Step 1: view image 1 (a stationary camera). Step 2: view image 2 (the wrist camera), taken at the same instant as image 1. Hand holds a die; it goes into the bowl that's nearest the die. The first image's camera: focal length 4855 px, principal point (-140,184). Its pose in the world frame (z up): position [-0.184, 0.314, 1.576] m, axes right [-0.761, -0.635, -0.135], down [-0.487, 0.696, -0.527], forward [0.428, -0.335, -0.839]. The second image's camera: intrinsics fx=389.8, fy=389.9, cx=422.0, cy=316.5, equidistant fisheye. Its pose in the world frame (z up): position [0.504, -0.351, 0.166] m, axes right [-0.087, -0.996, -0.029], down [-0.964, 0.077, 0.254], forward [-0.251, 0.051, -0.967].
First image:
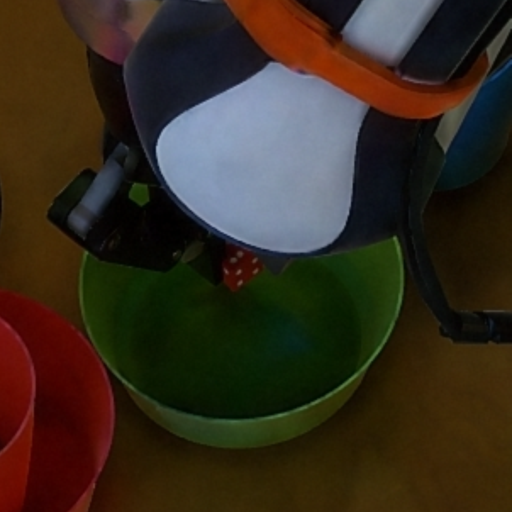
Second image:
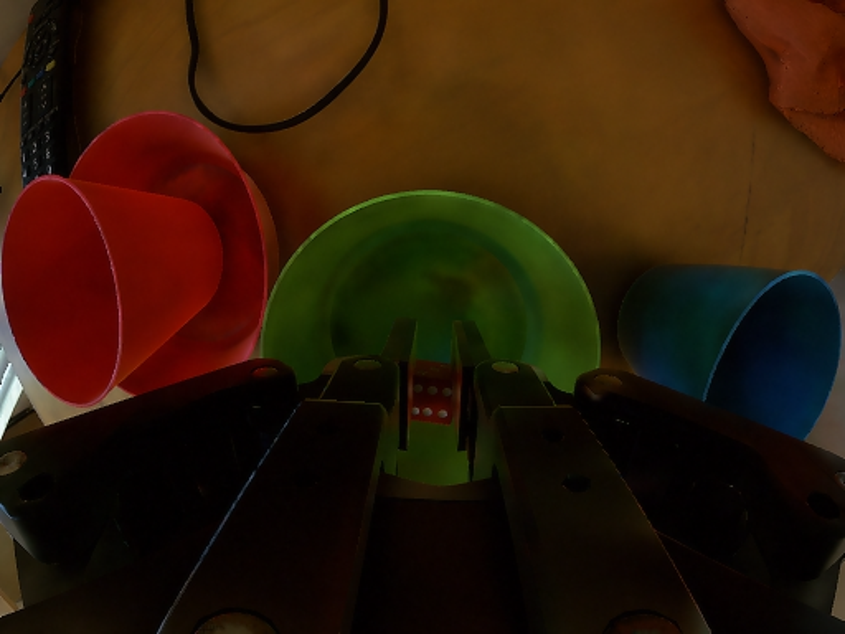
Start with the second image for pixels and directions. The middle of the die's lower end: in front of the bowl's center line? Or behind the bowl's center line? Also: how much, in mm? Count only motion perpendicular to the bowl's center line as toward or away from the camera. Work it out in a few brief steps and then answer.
The second image: leading end at (429,381), bowl at (428,376)
The first image: leading end at (237,268), bowl at (240,281)
Let g be the gap along the axis, d the offset away from the second image's camera, and s the offset to the right in the second image
s ≈ 0.4 mm
In the second image it looks 1.4 mm out along the axis: 0.4 g + 0.92 d = 1.4
In the first image it looks 4.6 mm out along the axis: 0.51 g - 0.66 d + 0.55 s = 4.6
Solving: g = 6.8 mm, d = -1.4 mm
Final answer: 1.4 mm in front
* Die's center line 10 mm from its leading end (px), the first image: (235,255)
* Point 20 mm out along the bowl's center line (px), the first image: (236,253)
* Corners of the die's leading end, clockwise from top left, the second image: (409,356), (457,363), (449,404), (403,397)
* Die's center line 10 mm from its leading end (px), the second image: (429,395)
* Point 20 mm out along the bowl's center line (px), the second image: (427,404)
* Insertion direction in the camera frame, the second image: [0.03, -0.25, 0.97]
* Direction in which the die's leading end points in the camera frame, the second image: [0.04, -0.25, 0.97]
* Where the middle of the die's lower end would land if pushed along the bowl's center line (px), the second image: (430,372)
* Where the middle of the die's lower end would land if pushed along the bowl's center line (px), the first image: (238,278)
